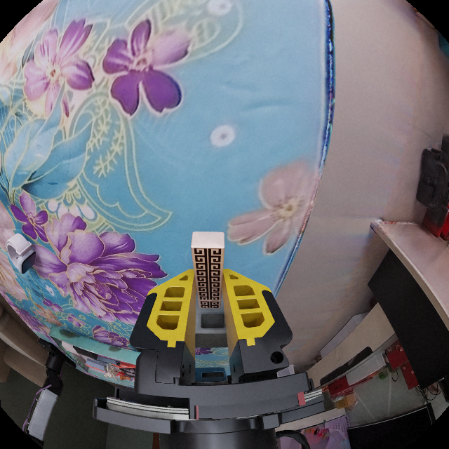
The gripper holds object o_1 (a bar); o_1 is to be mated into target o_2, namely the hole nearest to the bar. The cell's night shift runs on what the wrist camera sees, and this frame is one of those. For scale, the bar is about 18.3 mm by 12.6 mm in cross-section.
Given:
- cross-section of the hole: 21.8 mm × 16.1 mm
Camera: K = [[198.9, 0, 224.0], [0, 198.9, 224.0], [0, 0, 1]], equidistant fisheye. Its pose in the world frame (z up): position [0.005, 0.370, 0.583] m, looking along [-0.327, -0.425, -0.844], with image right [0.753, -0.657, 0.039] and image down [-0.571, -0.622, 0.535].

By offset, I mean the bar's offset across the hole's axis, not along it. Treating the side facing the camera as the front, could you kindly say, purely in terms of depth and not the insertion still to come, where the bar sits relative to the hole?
Behind it
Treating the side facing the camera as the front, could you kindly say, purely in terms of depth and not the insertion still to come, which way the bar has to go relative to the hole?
Toward the front
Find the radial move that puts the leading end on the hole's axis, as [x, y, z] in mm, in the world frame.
[1.5, -1.4, 7.2]
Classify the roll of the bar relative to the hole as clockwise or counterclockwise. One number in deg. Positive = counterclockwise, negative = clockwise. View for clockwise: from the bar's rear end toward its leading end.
-1
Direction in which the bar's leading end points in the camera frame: [-0.04, 0.74, 0.67]
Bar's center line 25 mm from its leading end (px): (209, 288)
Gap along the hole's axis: 20 mm
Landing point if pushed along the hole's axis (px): (210, 314)
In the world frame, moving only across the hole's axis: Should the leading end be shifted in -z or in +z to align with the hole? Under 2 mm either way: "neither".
+z
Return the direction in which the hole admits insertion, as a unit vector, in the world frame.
[-0.67, -0.74, 0.00]
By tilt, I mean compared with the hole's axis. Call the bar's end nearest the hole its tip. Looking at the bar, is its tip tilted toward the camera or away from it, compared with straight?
away
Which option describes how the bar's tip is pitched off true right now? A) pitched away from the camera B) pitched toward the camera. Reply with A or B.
A
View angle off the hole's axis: 30°
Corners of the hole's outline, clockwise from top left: (201, 313), (224, 313), (225, 328), (200, 328)
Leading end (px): (209, 302)
